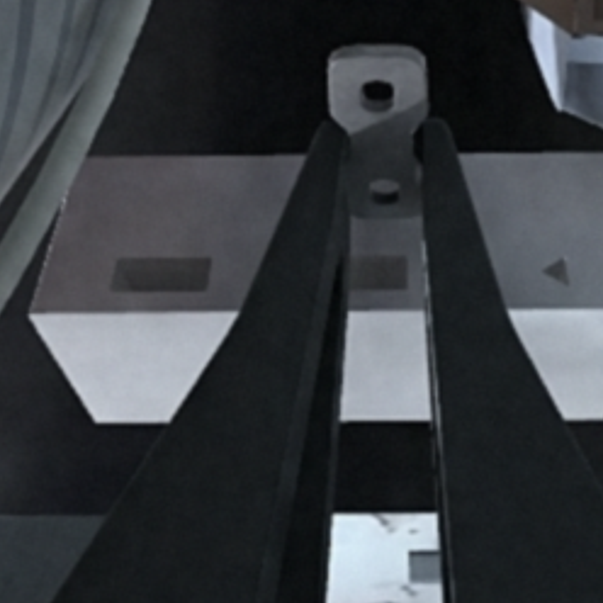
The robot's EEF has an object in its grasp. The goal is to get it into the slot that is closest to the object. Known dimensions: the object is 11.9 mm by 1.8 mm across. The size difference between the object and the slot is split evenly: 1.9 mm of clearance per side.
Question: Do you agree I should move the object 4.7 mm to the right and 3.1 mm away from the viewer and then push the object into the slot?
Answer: No. That move goes the wrong way. Tilt the object's rear end 3 deg away from the viewer, pivoting on its leading end. Shift the object 4.7 mm to the left and 3.1 mm away from the viewer. Then push it straight in.

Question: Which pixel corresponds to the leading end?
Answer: (386, 214)

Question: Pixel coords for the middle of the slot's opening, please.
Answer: (359, 273)

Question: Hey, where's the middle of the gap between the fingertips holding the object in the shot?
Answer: (385, 141)

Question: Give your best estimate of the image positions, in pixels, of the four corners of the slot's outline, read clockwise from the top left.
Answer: (312, 256), (407, 255), (408, 290), (309, 290)

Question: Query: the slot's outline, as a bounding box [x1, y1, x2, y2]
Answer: [309, 255, 408, 290]

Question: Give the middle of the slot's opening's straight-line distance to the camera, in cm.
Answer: 15.6 cm

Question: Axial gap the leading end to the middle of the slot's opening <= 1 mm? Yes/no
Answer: no

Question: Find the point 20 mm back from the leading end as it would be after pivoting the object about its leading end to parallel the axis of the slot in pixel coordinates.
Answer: (383, 133)

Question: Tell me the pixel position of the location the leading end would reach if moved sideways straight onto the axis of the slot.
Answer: (353, 197)

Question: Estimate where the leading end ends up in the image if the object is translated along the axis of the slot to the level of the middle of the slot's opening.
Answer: (389, 289)

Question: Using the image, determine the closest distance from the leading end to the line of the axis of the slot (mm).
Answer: 5.6 mm
